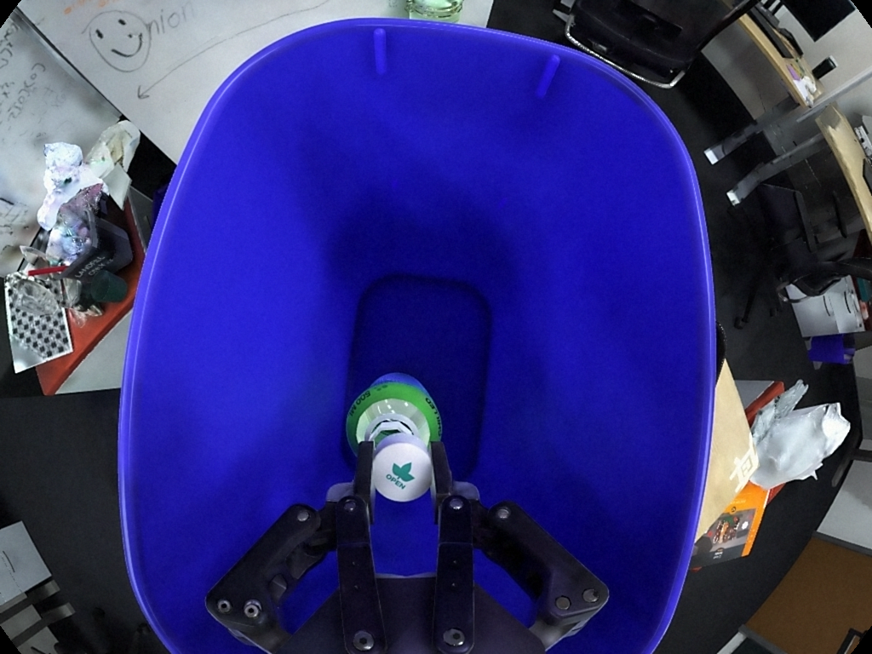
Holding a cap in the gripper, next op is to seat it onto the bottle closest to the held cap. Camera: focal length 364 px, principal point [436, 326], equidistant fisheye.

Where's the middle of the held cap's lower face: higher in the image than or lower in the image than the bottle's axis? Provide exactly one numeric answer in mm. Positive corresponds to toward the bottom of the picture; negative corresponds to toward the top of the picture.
5

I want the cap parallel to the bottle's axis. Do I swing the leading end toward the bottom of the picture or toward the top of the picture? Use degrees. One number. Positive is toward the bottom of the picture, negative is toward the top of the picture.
1.1

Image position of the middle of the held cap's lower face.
[401, 460]

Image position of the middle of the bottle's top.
[391, 448]

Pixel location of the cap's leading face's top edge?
[401, 432]

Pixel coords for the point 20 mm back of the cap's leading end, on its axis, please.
[402, 472]

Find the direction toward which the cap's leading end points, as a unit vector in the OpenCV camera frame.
[-0.10, 0.07, 0.99]

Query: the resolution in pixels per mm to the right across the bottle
1.9

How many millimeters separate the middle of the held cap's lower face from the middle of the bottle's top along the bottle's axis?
Unclear from nearly end-on: about 0 to 18 mm. A side view would settle it.

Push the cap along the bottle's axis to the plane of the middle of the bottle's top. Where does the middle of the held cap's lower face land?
[401, 457]

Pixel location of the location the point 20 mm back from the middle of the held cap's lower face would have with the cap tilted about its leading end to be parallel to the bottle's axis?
[401, 471]
